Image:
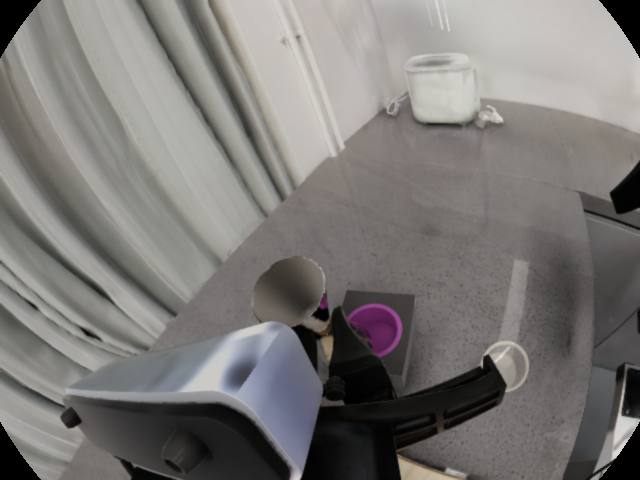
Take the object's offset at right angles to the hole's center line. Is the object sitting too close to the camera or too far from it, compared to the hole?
Too close
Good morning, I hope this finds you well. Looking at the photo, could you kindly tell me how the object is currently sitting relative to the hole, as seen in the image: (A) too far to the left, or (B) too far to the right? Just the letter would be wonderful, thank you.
A
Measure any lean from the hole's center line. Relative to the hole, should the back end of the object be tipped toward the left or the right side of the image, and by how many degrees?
Toward the right side, 4 degrees
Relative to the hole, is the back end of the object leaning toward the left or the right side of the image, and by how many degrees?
Toward the left side, 4 degrees
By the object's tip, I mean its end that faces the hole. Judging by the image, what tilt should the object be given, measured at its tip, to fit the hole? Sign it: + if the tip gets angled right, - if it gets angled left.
-4°
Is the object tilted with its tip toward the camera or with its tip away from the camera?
It's tilted 6° with its tip away from the camera.
